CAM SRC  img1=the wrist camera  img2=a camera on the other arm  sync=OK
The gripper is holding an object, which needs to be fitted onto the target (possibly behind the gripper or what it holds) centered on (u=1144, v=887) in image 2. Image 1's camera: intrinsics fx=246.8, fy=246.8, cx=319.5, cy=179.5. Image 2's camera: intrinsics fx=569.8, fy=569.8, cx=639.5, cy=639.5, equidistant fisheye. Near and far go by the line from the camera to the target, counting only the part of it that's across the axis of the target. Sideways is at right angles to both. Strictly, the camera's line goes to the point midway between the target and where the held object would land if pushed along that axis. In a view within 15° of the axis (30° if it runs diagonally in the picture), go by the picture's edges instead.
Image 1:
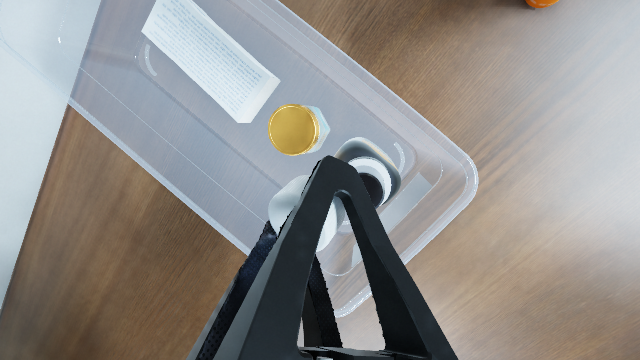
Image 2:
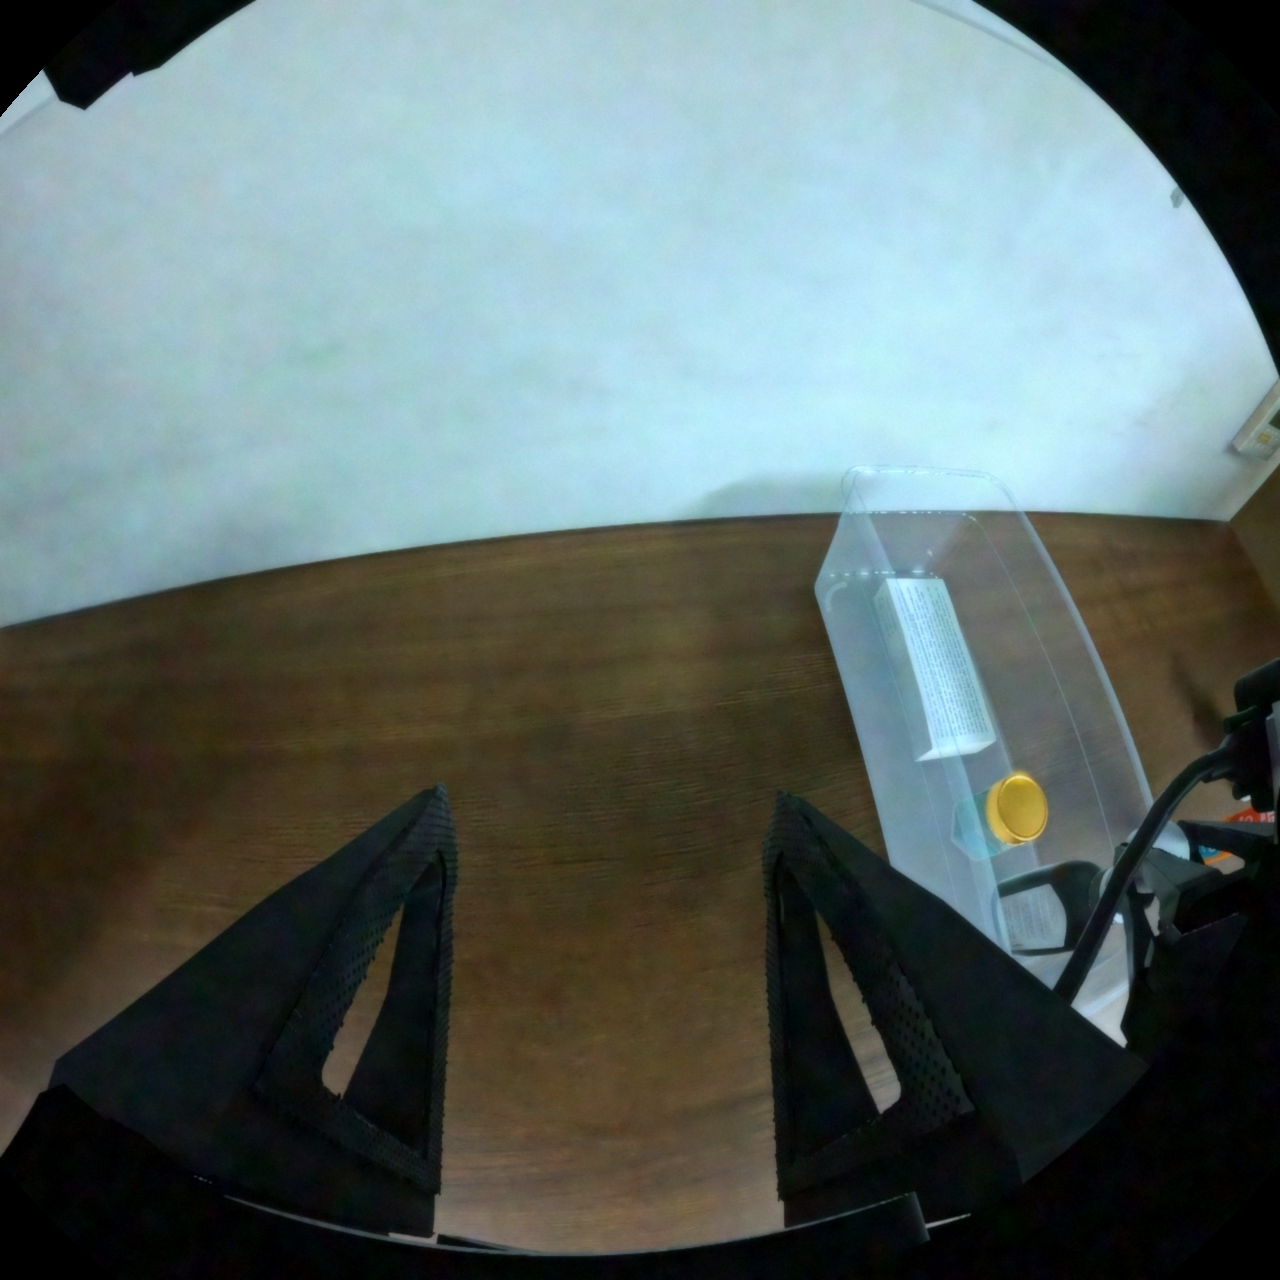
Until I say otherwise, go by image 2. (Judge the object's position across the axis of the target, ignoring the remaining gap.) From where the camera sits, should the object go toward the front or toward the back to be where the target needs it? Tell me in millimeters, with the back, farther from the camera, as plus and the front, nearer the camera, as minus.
+16.6 mm
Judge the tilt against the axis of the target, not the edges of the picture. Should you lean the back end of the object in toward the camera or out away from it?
away
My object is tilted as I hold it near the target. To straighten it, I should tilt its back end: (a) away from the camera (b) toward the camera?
a
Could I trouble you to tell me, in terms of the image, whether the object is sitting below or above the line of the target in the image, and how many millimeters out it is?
Above, 12.4 mm
